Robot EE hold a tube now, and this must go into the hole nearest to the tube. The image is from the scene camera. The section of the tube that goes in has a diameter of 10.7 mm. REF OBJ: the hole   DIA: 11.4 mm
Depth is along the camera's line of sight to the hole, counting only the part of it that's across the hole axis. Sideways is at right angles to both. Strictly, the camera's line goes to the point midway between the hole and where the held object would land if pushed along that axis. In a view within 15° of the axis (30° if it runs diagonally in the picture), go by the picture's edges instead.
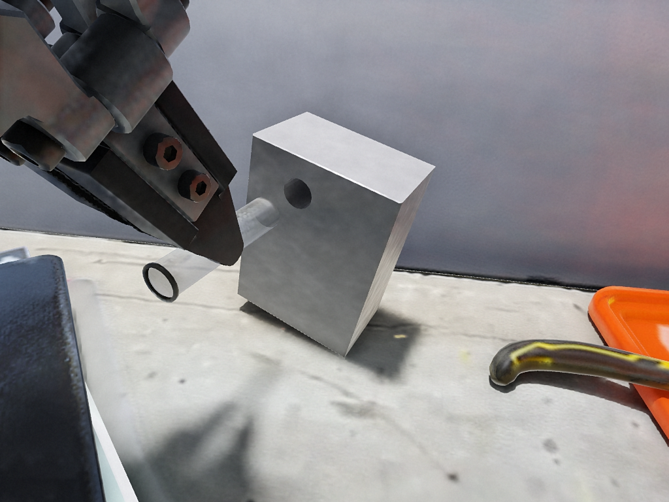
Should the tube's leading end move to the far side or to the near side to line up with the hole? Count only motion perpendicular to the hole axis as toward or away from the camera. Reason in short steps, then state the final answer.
Leading end at [265, 212], hole at [297, 193]
Gap along the axis ≈ 15.1 mm
Pushed straight in, it lands at [291, 195]
Its miss has a component of 6.1 px to the far side
Scale that way ≈ 2.15 px/mm
Offset = 6.1 / 2.15 = 2.8 mm
=> near side

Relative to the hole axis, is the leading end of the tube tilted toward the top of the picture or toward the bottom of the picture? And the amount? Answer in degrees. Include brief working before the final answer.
Leading end at [265, 212]
30 mm back along its center line: [200, 256]
If it were straight, that would be at [200, 256]
The difference has a component of 0.3 px toward the bottom of the picture
At about 3.74 px/mm, that's 0.3 / 3.74 = 0.1 mm
Its back end leans asin(0.1 / 30) = 0° that way
=> 0 degrees

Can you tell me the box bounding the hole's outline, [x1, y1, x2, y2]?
[283, 178, 311, 208]

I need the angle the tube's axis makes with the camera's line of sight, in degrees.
45

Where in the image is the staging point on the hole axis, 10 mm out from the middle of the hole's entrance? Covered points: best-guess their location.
[281, 204]

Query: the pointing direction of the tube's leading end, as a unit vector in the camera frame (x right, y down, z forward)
[0.47, -0.47, 0.75]

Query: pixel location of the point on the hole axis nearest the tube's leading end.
[272, 210]
